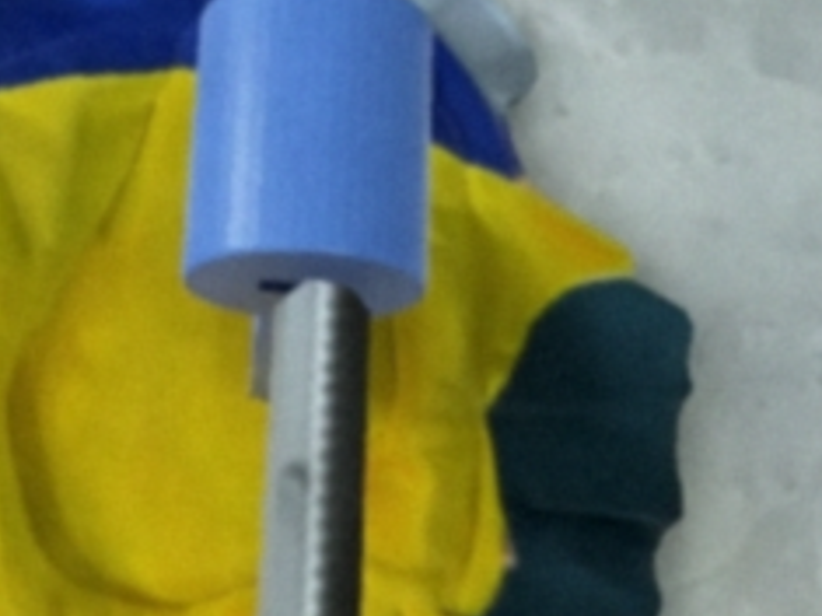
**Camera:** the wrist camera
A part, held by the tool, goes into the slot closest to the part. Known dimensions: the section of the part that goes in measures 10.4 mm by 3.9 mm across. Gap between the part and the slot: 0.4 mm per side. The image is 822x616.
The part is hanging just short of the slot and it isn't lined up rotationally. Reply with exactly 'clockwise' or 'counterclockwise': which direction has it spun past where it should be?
clockwise
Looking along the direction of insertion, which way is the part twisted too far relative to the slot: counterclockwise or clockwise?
clockwise
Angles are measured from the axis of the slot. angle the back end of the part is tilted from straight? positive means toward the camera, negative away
+5°
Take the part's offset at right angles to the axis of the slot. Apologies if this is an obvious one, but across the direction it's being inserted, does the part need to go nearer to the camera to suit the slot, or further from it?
further
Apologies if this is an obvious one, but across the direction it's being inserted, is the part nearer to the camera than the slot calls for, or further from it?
nearer
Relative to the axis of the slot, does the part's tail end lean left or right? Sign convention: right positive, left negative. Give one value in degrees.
0
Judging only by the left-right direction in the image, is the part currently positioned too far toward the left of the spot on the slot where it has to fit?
No
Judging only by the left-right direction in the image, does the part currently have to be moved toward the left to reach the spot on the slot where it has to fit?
Yes
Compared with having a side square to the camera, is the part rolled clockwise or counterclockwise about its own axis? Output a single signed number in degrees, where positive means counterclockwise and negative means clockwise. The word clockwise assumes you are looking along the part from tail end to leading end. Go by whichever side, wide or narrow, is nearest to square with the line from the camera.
-20
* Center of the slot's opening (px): (304, 288)
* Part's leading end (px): (323, 288)
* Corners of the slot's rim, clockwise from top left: (259, 280), (351, 286), (347, 297), (257, 291)
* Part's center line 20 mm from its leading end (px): (316, 455)
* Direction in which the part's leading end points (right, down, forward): [0.04, -0.92, 0.40]
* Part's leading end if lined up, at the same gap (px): (303, 306)
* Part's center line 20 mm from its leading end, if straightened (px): (316, 459)
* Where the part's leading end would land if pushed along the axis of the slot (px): (324, 270)
